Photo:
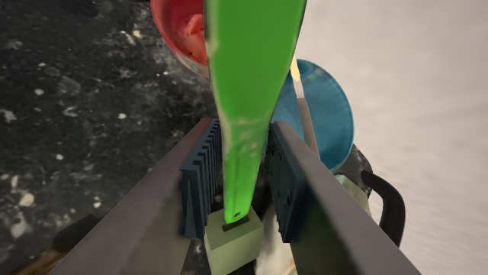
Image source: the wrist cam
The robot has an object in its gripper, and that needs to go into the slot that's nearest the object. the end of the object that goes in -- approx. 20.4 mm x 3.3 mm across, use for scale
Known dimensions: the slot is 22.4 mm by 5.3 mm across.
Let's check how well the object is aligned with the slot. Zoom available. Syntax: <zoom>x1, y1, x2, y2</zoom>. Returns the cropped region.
<zoom>170, 120, 310, 260</zoom>
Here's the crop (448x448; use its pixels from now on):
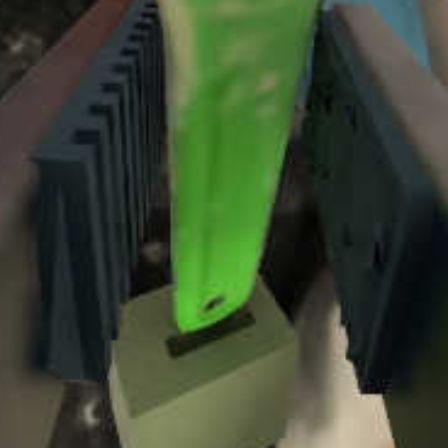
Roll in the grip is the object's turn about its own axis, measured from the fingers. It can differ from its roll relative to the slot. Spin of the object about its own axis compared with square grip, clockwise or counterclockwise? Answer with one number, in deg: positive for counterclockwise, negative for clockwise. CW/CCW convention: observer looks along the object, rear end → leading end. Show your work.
Across its leading end, its midline runs from (191, 327) to (234, 305)
Square in the fingers, that would run from (189, 315) to (237, 317)
So it's rolled about 29° counterclockwise
Answer: 29
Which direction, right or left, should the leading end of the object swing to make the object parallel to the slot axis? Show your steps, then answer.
Leading end at (213, 316)
50 mm back along its center line: (226, 198)
If it were straight, that would be at (220, 149)
The difference has a component of 7.7 px right
At about 5.3 px/mm, that's 7.7 / 5.3 = 1.5 mm
Its rear end leans asin(1.5 / 50) = 2° that way, so its leading end points left
Answer: Right
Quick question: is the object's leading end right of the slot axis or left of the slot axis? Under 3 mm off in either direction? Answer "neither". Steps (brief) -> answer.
Leading end at (213, 316), slot at (211, 331)
Gap along the axis ≈ 2.7 mm
Pushed straight in, it lands at (213, 323)
Its miss has a component of 1.6 px right
Scale that way ≈ 4.08 px/mm
Offset = 1.6 / 4.08 = 0.4 mm
Answer: neither
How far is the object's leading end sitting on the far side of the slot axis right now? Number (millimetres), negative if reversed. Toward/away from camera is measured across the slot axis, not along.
2.0
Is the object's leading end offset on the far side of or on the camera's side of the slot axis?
Far side
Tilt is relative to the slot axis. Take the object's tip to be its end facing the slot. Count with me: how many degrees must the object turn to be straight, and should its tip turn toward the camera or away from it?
14 degrees, toward the camera.
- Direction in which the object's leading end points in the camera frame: [-0.08, 0.76, 0.64]
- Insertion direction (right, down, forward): [-0.05, 0.90, 0.44]
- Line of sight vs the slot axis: 34°
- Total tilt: 14°
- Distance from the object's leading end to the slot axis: 2.0 mm
